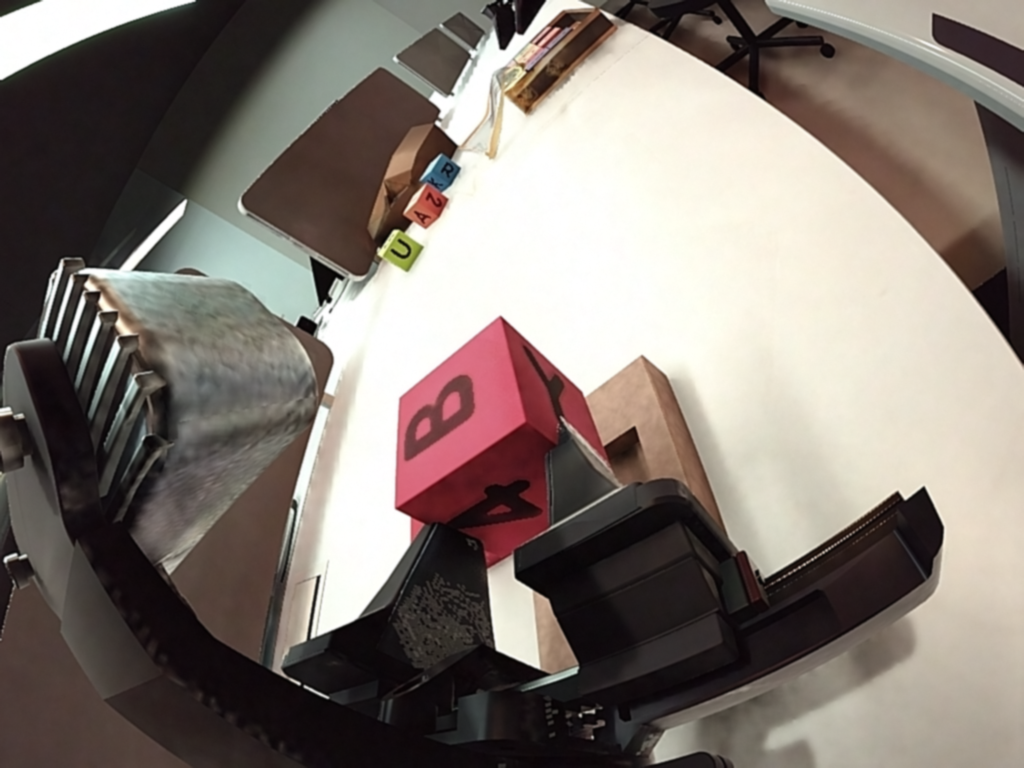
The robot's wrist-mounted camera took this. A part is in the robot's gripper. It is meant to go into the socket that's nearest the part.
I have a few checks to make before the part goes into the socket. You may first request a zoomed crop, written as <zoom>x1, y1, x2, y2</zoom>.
<zoom>320, 290, 780, 750</zoom>
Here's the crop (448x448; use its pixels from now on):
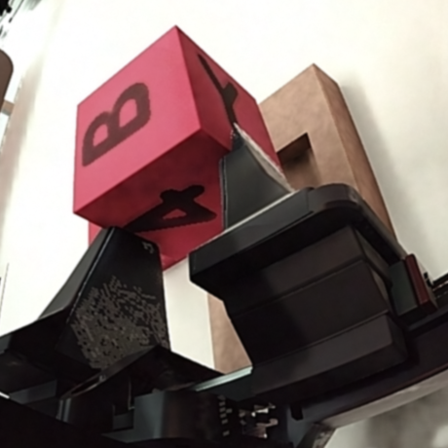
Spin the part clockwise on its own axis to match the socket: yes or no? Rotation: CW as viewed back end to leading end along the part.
yes
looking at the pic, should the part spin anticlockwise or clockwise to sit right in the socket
clockwise
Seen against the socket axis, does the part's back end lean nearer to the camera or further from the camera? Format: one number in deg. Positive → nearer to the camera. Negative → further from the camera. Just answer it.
+5
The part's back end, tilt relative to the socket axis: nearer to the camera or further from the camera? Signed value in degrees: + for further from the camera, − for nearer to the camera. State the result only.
-5
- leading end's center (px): (218, 178)
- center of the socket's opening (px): (270, 213)
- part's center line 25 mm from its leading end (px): (176, 149)
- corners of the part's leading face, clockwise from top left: (163, 161), (256, 98), (293, 198), (177, 261)
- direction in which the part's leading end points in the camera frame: [0.64, 0.52, 0.57]
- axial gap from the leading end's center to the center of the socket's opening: 35.4 mm
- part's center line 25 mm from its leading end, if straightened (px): (169, 154)
